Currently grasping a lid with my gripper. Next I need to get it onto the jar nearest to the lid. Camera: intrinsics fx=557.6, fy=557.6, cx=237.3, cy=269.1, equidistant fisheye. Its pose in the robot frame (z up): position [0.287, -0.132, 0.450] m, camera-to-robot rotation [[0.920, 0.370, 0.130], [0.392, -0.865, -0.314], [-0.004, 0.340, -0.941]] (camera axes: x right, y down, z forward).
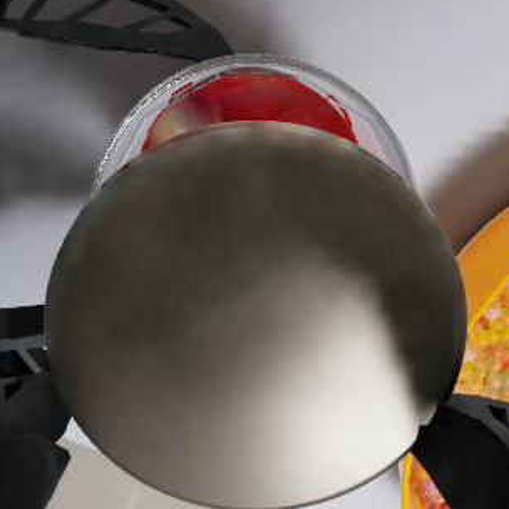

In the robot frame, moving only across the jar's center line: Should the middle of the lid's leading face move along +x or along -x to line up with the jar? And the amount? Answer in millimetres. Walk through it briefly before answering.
Move right ≈ 1.6 mm, along [0.89, 0.46, 0.00]
Move farther from the camera ≈ -14.0 mm, along [0.46, -0.89, 0.00]
x: 1.6 × 0.89 + -14.0 × 0.46 = -5.0 mm
Answer: 5.0 mm -x
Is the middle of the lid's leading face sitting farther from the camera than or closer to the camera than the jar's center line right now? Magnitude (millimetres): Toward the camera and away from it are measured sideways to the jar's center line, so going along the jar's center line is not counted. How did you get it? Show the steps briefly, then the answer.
Leading end at (255, 333), jar at (255, 231)
Gap along the axis ≈ 26.7 mm
Pushed straight on, it lands at (253, 285)
Its miss has a component of 54.2 px farther from the camera
Scale that way ≈ 3.88 px/mm
Offset = 54.2 / 3.88 = 14.0 mm
Answer: 14.0 mm farther
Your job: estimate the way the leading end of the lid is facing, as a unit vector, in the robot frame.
[0.02, 0.01, -1.00]
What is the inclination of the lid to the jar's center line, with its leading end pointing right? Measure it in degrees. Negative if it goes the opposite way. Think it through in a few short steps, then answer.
Leading end at (255, 333)
10 mm back along its center line: (255, 357)
If it were straight, that would be at (257, 357)
The difference has a component of 1.3 px left
At about 5.32 px/mm, that's 1.3 / 5.32 = 0.2 mm
Its tail end leans asin(0.2 / 10) = 1° that way, so its leading end points right
Answer: 1
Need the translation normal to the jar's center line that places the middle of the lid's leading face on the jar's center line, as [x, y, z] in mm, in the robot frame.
[-5.1, 13.1, 0.0]
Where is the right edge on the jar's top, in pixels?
(421, 220)
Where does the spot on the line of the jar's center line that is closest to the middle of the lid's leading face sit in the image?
(259, 269)
